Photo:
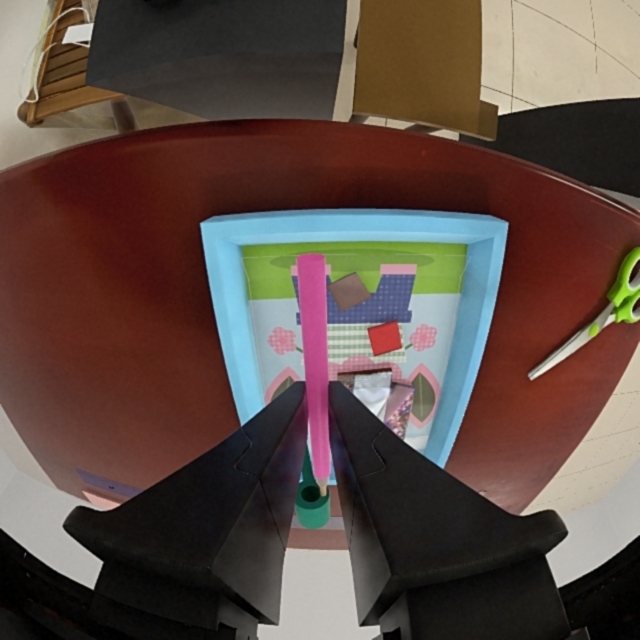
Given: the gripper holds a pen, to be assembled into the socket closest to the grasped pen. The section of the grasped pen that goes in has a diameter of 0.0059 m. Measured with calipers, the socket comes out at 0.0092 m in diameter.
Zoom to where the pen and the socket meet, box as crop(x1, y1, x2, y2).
crop(280, 420, 380, 520)
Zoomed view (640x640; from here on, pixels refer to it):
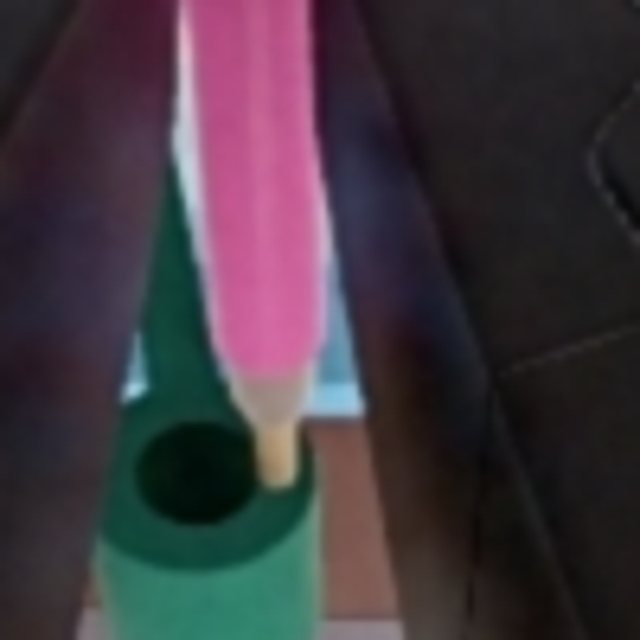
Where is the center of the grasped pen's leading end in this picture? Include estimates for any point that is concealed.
(277, 472)
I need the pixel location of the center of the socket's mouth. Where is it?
(197, 472)
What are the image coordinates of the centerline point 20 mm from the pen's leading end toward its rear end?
(268, 323)
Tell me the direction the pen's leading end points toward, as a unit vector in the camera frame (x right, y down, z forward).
[0.04, 0.88, 0.47]
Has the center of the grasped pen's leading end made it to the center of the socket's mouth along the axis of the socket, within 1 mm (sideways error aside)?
Yes
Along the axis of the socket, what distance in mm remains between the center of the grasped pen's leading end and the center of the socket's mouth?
0.7 mm
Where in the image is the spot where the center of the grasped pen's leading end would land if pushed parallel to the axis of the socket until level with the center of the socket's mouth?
(277, 477)
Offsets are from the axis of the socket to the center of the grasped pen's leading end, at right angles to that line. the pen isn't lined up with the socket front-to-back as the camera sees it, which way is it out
forward, toward the camera
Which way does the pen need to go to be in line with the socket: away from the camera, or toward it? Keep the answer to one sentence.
It needs to go away from the camera.
